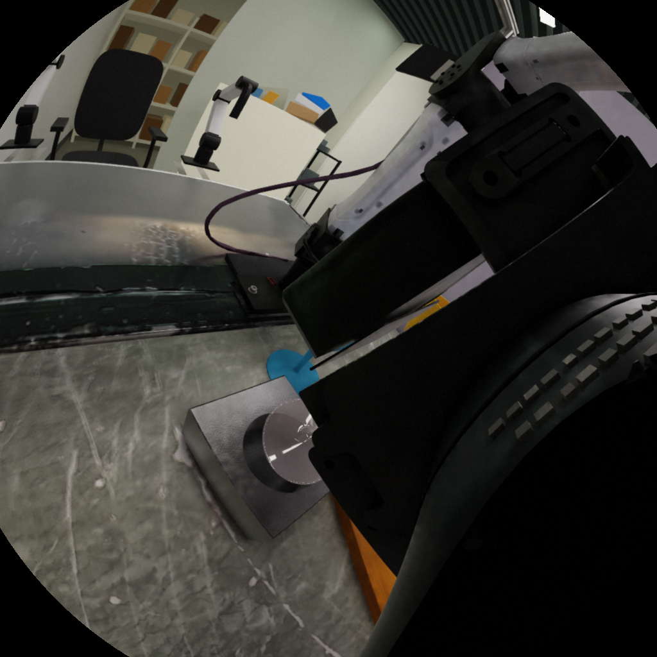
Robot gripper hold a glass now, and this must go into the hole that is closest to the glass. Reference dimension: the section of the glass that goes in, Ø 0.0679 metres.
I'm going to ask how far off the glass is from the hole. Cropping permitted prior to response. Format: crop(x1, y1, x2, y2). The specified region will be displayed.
crop(180, 390, 360, 570)
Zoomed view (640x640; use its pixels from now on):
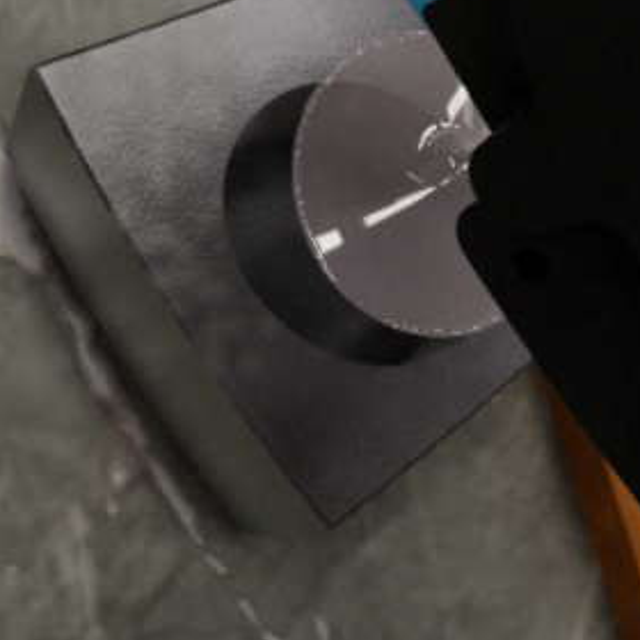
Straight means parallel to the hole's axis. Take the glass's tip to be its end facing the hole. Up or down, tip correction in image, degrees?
Down 12.7°
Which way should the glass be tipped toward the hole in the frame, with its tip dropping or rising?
dropping
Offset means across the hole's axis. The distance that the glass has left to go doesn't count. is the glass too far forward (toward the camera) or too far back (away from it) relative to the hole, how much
too far back, 8 mm
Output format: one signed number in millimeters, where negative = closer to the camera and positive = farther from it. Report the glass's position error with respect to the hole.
8
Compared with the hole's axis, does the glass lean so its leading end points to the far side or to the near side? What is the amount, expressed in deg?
Far side, 7.2 degrees
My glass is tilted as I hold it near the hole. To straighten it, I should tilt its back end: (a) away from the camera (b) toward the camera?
a
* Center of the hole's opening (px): [371, 217]
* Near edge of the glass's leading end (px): [316, 265]
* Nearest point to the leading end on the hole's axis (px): [406, 191]
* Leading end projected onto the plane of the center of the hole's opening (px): [400, 208]
